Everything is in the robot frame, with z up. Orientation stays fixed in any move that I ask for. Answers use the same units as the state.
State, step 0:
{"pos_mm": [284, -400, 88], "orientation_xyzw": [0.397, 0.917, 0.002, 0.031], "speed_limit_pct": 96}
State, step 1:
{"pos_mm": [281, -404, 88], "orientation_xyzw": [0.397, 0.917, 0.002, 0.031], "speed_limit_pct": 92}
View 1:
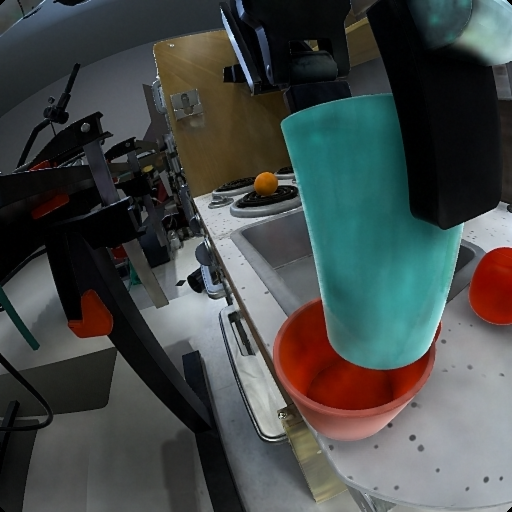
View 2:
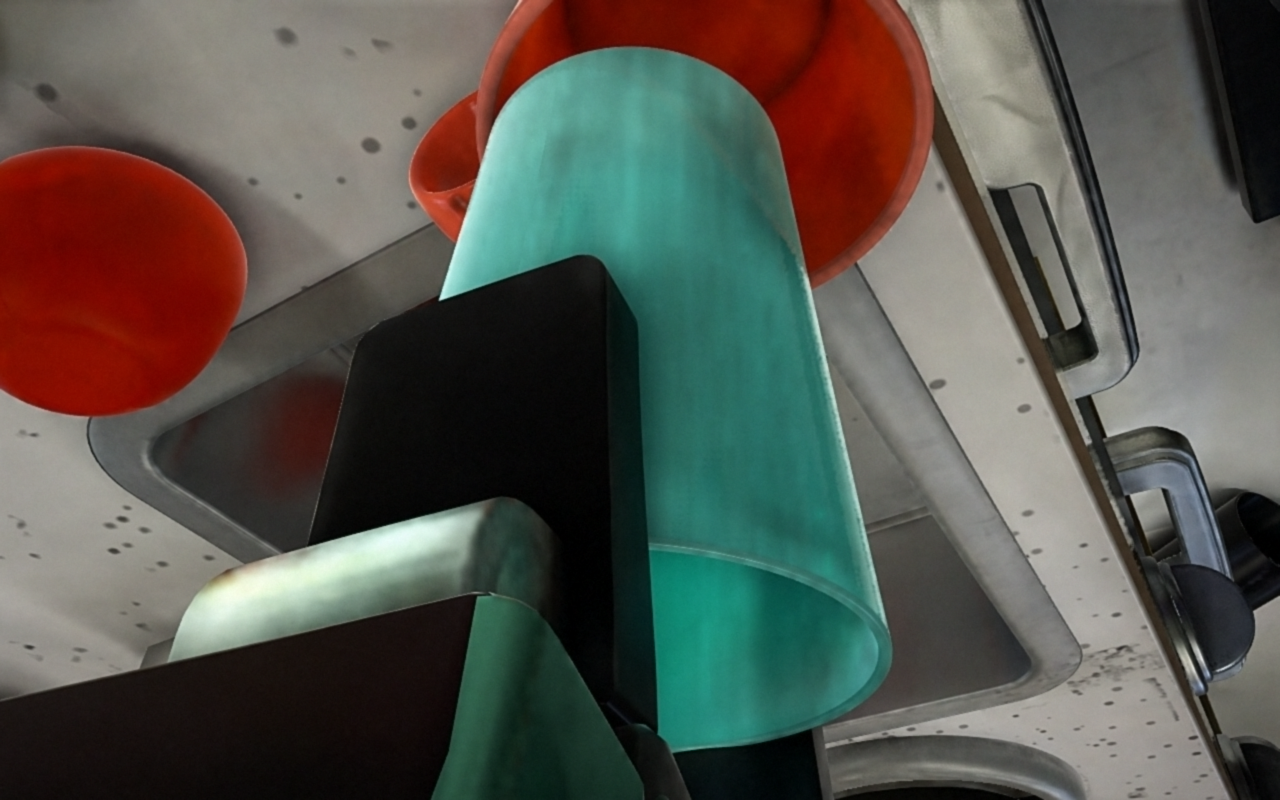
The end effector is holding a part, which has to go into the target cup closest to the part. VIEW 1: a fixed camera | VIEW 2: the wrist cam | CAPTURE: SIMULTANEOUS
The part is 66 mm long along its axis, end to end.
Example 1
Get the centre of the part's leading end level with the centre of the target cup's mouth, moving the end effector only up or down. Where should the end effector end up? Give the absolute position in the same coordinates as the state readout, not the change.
[281, -404, 84]
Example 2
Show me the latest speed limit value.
92%
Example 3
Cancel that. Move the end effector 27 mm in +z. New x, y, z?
[281, -404, 115]
